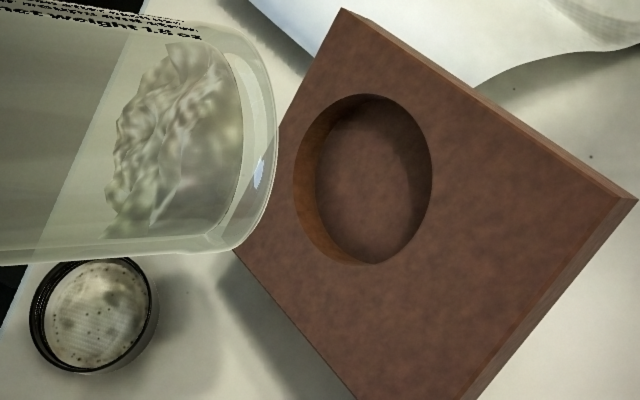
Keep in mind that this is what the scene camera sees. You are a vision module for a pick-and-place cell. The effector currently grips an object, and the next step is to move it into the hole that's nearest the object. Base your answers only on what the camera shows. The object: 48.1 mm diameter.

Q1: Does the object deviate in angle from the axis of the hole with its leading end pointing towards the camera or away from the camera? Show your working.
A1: Leading end at [222, 140]
30 mm back along its center line: [78, 134]
If it were straight, that would be at [94, 123]
The difference has a component of 18.9 px away from the camera
At about 2.8 px/mm, that's 18.9 / 2.8 = 6.8 mm
Its rear end leans asin(6.8 / 30) = 13° that way, so its leading end points towards the camera
Final answer: towards
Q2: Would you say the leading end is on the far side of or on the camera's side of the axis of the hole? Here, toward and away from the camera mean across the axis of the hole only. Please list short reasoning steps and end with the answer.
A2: Leading end at [222, 140], hole at [356, 179]
Gap along the axis ≈ 53.6 mm
Pushed straight in, it lands at [367, 160]
Its miss has a component of 8.6 px towards the camera
Scale that way ≈ 2.82 px/mm
Offset = 8.6 / 2.82 = 3.0 mm
Final answer: camera's side
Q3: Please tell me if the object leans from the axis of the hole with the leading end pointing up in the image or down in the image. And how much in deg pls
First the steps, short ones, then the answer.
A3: Leading end at [222, 140]
30 mm back along its center line: [78, 134]
If it were straight, that would be at [94, 123]
The difference has a component of 12.7 px down in the image
At about 5.46 px/mm, that's 12.7 / 5.46 = 2.3 mm
Its rear end leans asin(2.3 / 30) = 4° that way, so its leading end points up in the image
Final answer: up, 4°
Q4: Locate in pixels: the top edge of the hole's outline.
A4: [366, 93]
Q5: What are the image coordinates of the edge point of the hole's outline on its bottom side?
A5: [346, 265]
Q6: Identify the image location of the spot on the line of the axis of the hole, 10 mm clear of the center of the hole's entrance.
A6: [334, 177]
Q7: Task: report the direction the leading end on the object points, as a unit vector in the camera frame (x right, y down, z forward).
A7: [0.81, -0.02, 0.59]
